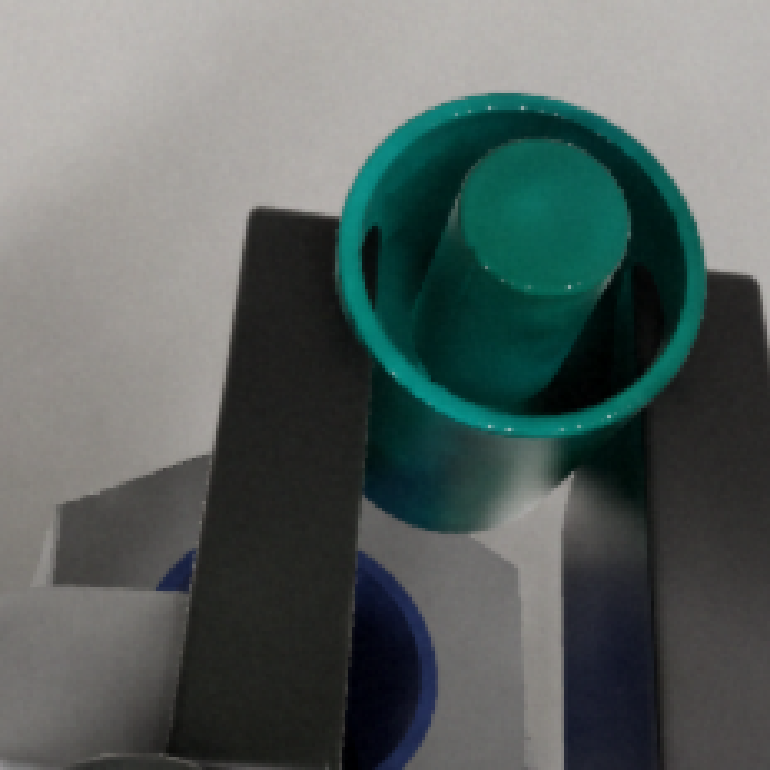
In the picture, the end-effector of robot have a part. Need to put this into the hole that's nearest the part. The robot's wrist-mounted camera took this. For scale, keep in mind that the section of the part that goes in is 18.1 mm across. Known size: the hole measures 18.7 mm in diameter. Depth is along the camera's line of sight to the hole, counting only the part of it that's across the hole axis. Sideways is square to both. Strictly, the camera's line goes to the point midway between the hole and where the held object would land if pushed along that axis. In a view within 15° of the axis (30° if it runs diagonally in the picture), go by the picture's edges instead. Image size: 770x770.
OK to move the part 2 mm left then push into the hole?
No. Tilt the part's rear end 15° away from the camera, pivoting on its leading end. Then make that move, and slide it straight in.
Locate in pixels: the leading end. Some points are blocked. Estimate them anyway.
(450, 411)
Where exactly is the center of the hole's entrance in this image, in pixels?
(290, 660)
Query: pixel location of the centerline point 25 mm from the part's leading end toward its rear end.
(534, 238)
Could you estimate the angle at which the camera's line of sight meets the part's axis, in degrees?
22°
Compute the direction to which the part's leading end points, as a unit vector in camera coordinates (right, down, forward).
[-0.16, 0.48, 0.86]
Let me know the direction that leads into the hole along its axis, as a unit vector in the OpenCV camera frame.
[-0.27, 0.65, 0.71]
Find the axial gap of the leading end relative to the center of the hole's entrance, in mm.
33 mm
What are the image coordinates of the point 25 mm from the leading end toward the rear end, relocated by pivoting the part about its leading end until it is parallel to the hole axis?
(586, 148)
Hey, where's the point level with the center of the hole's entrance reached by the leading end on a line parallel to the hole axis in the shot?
(317, 667)
